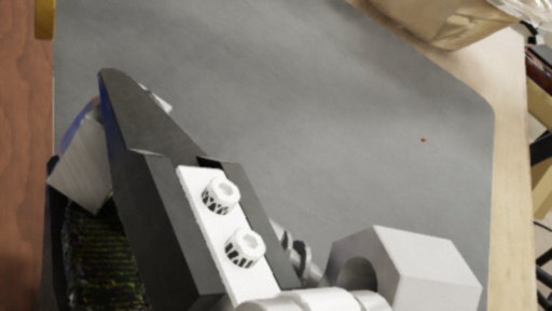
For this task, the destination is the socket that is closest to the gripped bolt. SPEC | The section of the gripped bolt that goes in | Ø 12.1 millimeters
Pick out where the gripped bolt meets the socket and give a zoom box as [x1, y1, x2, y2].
[240, 161, 390, 311]
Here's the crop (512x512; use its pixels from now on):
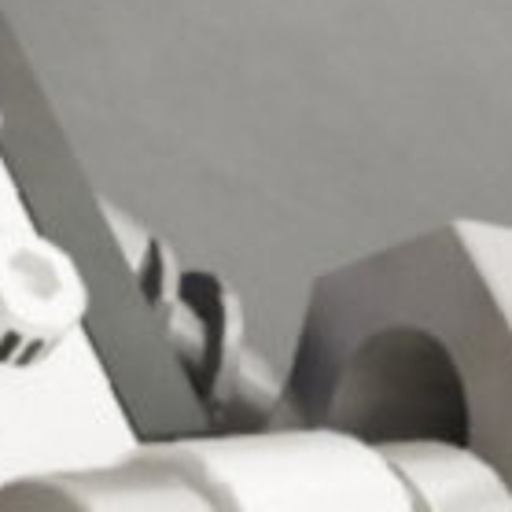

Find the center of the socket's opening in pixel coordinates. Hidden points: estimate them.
x=393, y=438

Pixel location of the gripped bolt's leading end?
x=288, y=440

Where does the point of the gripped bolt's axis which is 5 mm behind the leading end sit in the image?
x=226, y=397

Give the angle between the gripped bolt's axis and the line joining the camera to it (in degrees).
72°

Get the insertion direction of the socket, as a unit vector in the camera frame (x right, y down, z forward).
[0.84, 0.20, 0.50]

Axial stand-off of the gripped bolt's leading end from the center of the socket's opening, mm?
2.2 mm

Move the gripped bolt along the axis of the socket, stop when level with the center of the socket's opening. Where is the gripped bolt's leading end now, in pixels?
x=316, y=443

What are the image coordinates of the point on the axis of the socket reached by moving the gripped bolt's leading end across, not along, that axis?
x=365, y=434

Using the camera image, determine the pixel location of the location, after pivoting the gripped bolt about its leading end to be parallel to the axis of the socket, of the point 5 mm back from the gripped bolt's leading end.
x=225, y=432

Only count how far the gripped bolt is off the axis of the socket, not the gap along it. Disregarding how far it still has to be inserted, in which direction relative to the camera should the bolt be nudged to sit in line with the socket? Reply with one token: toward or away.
toward

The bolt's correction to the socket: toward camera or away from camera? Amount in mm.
Toward camera, 7.8 mm.

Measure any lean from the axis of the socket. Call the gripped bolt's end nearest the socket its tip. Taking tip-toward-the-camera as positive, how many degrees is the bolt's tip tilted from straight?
17 degrees

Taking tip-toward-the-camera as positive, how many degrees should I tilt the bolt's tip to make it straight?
-17 degrees

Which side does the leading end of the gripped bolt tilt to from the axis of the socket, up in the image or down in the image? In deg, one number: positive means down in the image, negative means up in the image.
26
